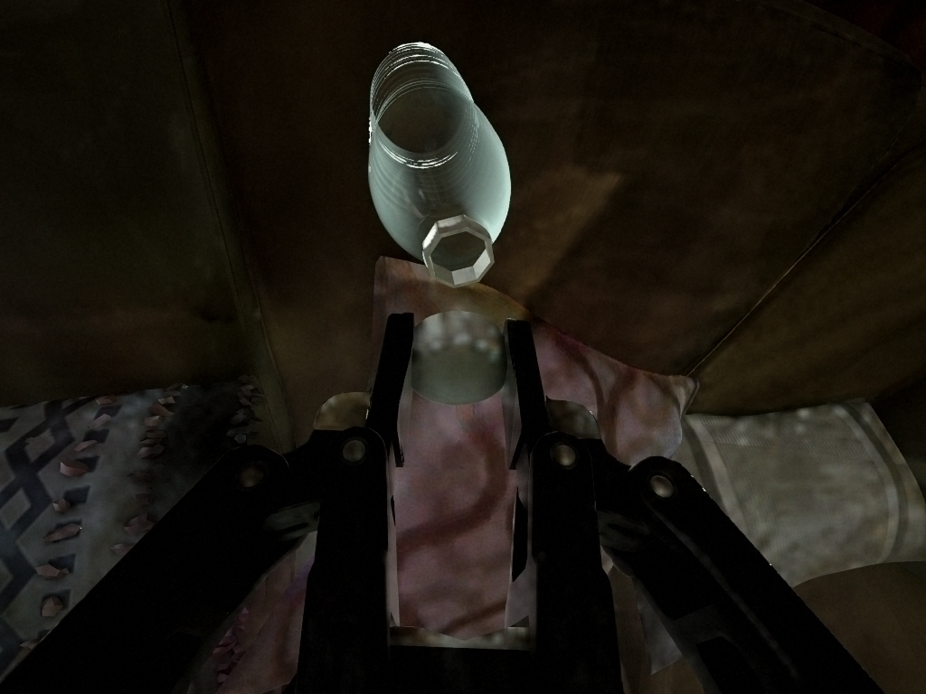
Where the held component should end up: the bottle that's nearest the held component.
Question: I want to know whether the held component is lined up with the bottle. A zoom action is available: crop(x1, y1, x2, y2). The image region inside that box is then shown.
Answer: crop(340, 180, 580, 420)
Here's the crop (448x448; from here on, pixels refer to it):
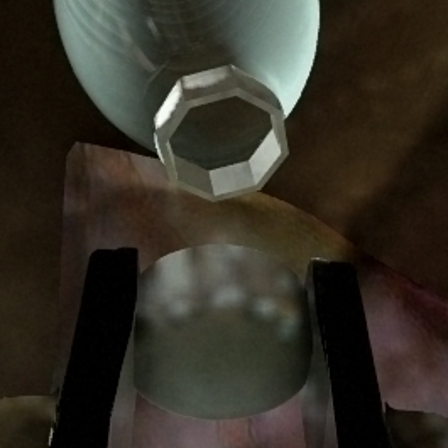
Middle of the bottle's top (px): (224, 148)
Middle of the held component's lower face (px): (218, 311)
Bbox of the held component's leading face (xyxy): [126, 242, 309, 369]
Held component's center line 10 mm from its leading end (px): (218, 359)
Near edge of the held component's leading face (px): (201, 243)
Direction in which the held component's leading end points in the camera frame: [-0.01, -0.73, 0.69]
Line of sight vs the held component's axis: 47 degrees
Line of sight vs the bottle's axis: 35 degrees
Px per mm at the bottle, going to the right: 5.4
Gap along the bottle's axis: 32.5 mm
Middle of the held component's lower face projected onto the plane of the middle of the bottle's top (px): (195, 189)
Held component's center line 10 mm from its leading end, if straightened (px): (227, 359)
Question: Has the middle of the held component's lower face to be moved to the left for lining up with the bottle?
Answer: No
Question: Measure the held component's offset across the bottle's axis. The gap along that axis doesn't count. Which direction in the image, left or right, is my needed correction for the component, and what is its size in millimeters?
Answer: Right, 7.0 mm
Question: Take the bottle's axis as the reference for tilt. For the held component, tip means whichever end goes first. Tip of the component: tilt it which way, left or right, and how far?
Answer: 7° to the left
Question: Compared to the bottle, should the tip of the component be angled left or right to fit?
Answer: Left.
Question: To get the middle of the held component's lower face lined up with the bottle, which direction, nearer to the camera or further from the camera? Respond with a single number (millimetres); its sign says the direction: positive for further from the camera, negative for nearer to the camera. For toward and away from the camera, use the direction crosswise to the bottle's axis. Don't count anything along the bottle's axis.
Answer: -7.8
